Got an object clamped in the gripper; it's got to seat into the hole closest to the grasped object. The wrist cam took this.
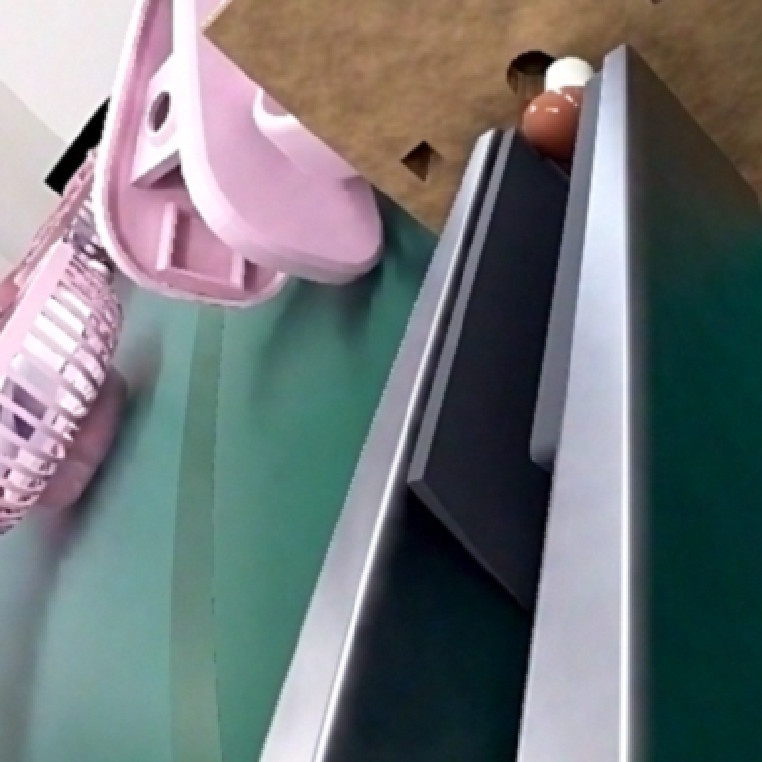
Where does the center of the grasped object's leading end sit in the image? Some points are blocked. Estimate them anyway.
[570, 76]
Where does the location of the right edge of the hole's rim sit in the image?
[562, 74]
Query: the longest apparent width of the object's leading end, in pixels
50 px
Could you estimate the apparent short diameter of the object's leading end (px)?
37 px
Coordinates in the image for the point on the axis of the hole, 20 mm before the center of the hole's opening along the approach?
[536, 161]
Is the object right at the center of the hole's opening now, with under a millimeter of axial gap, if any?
Yes
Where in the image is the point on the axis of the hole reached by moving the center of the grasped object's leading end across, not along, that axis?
[534, 79]
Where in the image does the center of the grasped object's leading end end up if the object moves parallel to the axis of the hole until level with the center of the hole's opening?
[569, 73]
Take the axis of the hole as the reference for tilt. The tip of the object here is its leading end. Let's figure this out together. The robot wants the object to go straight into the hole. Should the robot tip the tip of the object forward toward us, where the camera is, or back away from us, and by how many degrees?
Back away from us, 11.1 degrees.
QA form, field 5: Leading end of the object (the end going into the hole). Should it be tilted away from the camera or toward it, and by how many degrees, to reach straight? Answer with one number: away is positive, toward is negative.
11.1°
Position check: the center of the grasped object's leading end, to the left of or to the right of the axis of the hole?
Right
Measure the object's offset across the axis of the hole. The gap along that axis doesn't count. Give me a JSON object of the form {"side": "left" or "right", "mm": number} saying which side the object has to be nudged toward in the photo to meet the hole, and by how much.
{"side": "left", "mm": 4.9}
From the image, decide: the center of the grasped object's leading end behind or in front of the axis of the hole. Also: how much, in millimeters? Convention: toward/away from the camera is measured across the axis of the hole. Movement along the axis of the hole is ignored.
In front, 0.1 mm
